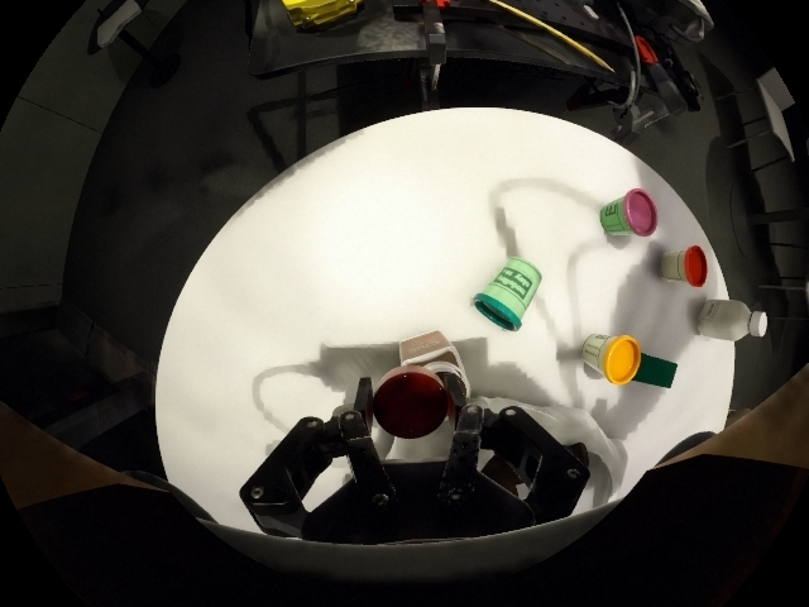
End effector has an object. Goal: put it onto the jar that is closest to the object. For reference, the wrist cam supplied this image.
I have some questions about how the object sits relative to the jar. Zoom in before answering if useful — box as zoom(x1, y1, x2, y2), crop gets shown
zoom(320, 280, 510, 470)
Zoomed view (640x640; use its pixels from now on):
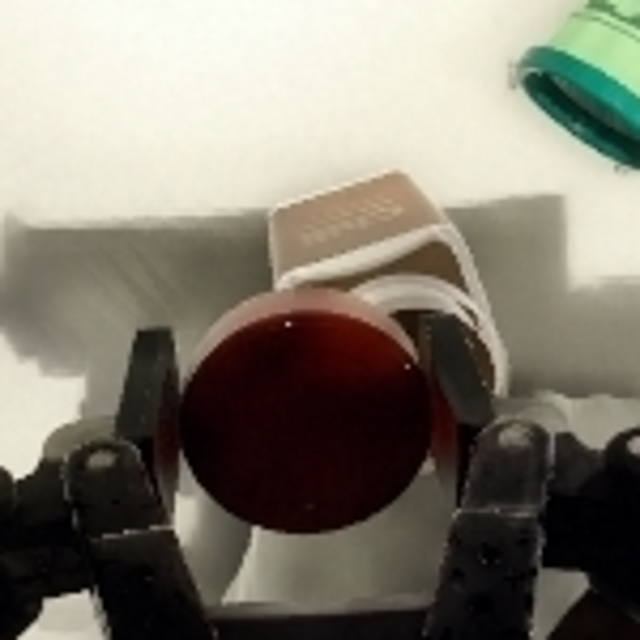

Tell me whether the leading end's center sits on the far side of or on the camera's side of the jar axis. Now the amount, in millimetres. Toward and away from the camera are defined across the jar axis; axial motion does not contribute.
camera's side, 6 mm

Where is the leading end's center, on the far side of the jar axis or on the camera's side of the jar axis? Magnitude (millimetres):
camera's side, 6 mm

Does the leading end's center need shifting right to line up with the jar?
yes
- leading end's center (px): (304, 397)
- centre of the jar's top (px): (412, 388)
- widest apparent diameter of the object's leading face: 240 px
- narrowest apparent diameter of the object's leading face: 212 px
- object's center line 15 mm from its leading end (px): (307, 431)
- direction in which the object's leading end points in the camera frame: [-0.02, -0.10, 1.00]
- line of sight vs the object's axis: 23°
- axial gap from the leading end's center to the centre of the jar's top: 4 mm
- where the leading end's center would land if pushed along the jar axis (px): (303, 388)
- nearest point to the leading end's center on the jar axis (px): (415, 396)
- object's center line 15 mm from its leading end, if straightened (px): (308, 429)
